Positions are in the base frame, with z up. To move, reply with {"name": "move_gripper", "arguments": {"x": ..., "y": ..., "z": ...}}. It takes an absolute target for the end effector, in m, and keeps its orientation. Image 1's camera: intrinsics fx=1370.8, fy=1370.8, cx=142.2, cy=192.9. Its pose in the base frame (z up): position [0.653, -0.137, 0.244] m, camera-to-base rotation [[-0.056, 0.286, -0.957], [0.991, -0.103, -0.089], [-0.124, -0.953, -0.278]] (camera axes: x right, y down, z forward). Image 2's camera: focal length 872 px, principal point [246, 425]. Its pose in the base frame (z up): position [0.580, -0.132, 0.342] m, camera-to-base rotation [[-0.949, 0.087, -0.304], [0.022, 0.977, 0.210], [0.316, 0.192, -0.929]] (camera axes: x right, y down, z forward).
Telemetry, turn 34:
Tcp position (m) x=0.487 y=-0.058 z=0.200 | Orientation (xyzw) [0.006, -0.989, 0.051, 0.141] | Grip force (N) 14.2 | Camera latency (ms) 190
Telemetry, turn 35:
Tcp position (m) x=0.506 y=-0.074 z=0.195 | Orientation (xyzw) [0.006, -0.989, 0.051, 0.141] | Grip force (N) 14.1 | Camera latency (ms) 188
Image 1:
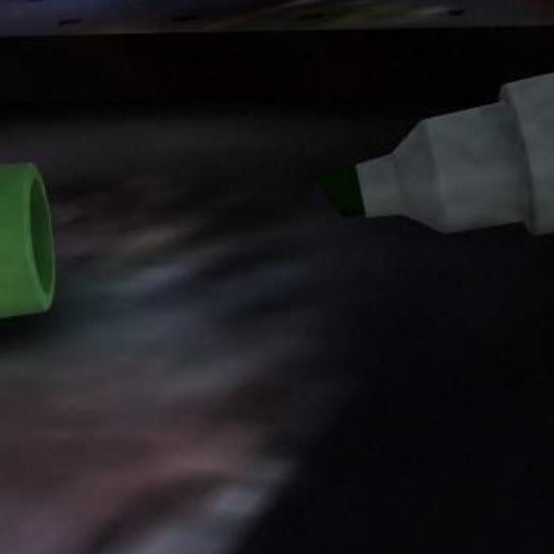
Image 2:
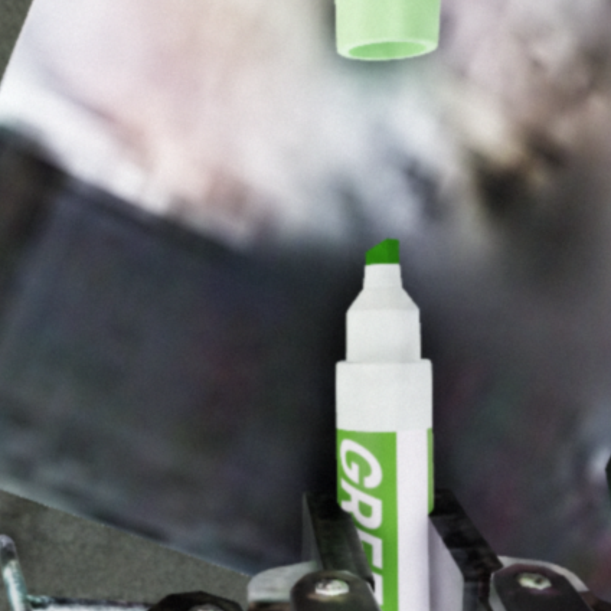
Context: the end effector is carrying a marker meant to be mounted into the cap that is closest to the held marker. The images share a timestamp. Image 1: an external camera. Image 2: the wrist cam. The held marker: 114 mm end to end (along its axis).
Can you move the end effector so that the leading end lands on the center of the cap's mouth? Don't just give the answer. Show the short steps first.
Now at x=0.506 y=-0.074 z=0.195
Move by x=-0.001 y=-0.032 z=-0.002
x: 0.506 - 0.001 = 0.505
y: -0.074 - 0.032 = -0.106
z: 0.195 - 0.002 = 0.193
Answer: {"name": "move_gripper", "arguments": {"x": 0.505, "y": -0.106, "z": 0.193}}
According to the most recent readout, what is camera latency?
188 ms
